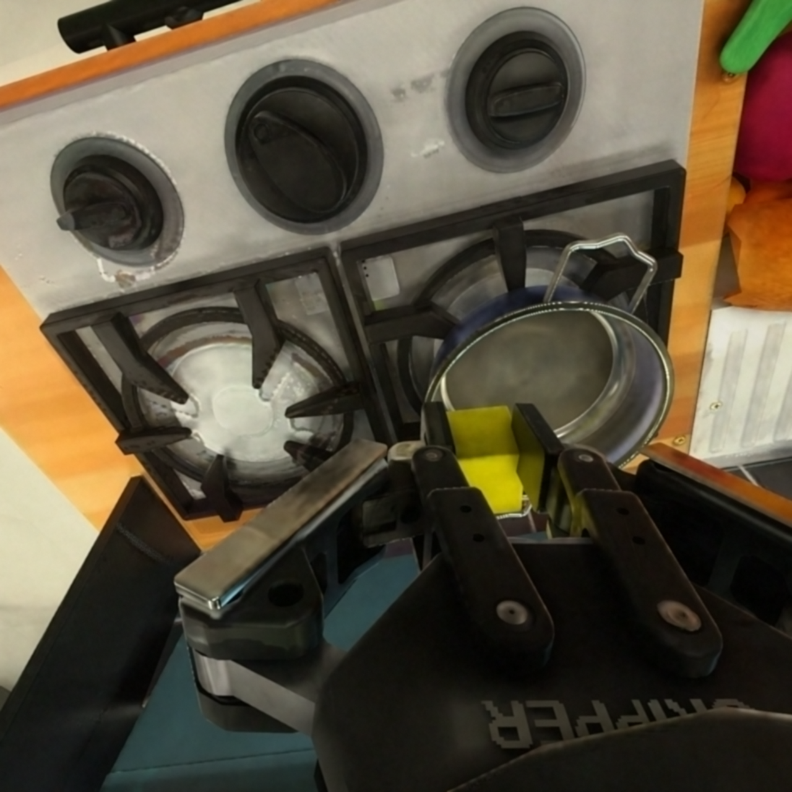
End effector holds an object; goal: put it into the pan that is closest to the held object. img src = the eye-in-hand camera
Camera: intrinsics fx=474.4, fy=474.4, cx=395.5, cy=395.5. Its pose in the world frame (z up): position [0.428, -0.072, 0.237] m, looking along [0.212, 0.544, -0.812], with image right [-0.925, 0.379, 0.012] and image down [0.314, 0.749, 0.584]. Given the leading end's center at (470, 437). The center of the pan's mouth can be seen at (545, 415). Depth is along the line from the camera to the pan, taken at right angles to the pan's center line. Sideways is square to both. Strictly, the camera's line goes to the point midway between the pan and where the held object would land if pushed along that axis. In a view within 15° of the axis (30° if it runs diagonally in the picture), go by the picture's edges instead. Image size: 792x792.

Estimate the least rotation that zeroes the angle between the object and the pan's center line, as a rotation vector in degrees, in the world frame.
[-1, 1, 0]
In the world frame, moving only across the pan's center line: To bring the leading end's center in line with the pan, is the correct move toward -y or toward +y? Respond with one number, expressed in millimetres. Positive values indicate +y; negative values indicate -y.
4.6
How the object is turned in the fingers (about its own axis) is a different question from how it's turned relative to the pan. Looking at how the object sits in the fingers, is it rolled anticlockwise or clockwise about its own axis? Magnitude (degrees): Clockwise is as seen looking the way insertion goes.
Anticlockwise, 8°
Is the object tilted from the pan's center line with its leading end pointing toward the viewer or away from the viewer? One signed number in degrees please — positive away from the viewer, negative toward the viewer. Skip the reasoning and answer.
1
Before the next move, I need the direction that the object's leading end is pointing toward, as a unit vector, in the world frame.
[0.01, 0.02, -1.00]
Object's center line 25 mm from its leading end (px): (480, 481)
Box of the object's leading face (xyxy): [432, 404, 507, 467]
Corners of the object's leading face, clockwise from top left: (432, 411), (507, 404), (505, 460), (437, 467)
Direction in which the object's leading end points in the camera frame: [-0.02, -0.56, 0.83]
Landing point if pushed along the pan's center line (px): (469, 430)
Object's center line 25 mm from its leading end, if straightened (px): (480, 482)
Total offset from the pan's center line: 31.3 mm
